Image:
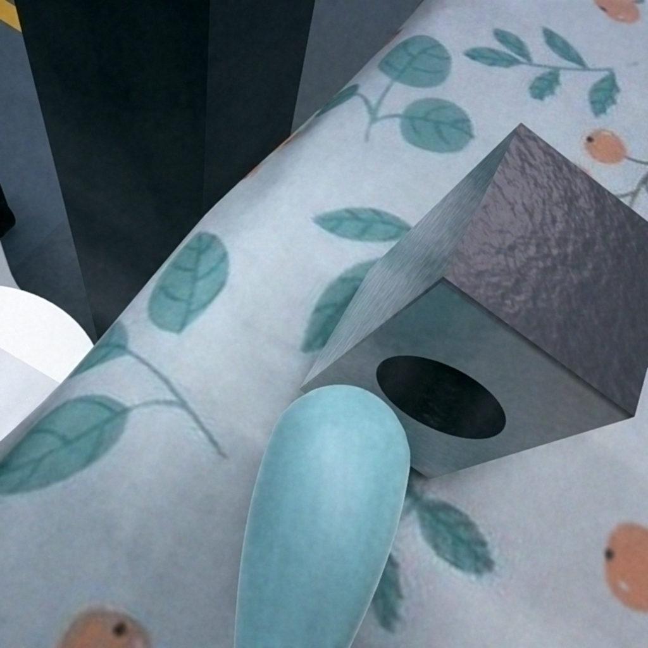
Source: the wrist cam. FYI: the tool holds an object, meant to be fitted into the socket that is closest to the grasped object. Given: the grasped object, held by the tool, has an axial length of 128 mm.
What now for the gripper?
Swing the object's rear end 11° left and 4° toward the camera, pivoting on its leading end. Move the object 18.1 mm right and 2.5 mm away from the camera. Then push it straight in.
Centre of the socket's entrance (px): (438,399)
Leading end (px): (356,391)
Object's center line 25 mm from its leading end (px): (328,494)
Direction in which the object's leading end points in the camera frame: [0.27, -0.84, 0.47]
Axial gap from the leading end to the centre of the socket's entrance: 9.4 mm
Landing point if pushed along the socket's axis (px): (373,360)
